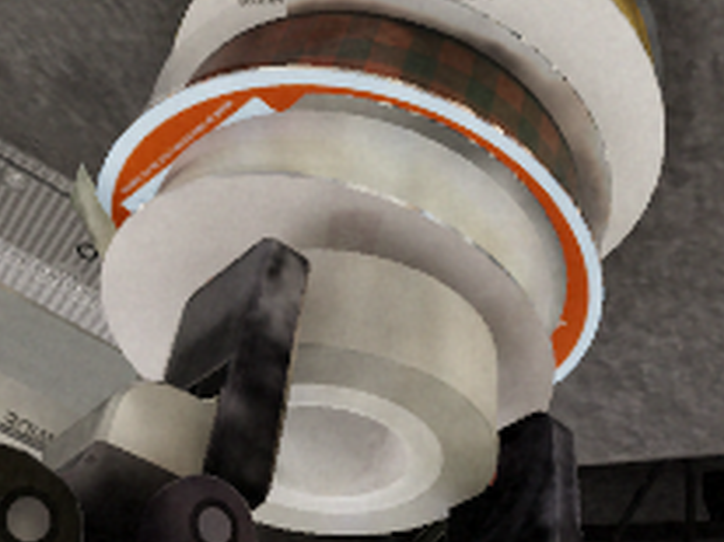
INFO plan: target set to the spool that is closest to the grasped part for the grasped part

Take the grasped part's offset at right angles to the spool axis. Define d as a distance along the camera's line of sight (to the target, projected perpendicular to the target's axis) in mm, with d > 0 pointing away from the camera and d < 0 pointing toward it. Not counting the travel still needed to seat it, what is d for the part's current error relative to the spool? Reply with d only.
-9.0
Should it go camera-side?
No.
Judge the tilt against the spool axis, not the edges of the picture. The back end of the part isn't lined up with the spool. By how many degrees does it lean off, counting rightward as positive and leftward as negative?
+8°
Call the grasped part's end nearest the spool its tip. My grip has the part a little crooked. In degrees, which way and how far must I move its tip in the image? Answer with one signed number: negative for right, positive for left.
-8°
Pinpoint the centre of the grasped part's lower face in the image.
(337, 358)
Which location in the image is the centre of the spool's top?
(322, 351)
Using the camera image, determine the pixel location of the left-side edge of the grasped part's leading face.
(175, 326)
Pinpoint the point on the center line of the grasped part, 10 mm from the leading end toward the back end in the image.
(330, 408)
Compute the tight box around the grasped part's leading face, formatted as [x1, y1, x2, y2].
[174, 247, 497, 444]
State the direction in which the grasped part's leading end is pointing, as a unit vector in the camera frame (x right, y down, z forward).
[0.06, -0.73, 0.68]
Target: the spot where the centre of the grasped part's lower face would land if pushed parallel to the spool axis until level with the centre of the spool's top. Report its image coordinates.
(347, 327)
